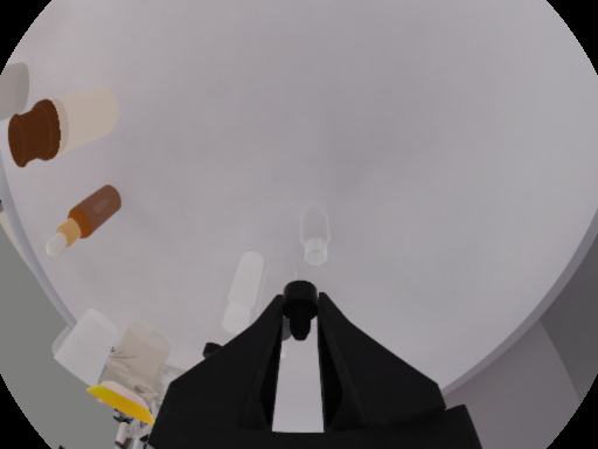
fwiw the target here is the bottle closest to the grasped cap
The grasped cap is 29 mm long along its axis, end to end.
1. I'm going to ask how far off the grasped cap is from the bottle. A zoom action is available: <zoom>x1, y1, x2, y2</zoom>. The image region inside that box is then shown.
<zoom>230, 220, 380, 370</zoom>
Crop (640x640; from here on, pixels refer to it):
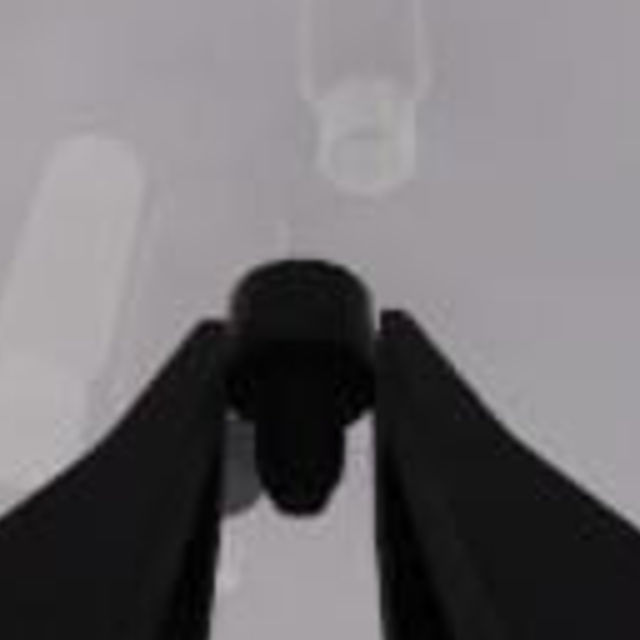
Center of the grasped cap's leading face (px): (300, 310)
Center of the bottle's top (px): (367, 157)
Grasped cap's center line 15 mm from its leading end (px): (298, 402)
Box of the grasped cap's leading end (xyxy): [226, 257, 373, 358]
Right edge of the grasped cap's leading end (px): (374, 309)
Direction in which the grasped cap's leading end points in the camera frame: [0.02, -0.48, 0.88]
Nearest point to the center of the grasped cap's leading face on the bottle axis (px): (371, 271)
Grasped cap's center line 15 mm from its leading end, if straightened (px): (296, 406)
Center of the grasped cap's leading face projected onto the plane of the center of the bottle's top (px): (304, 196)
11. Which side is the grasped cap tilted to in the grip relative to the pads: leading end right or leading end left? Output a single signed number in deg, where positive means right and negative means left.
0
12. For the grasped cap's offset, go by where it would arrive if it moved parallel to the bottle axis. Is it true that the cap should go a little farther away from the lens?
No
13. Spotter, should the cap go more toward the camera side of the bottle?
Yes
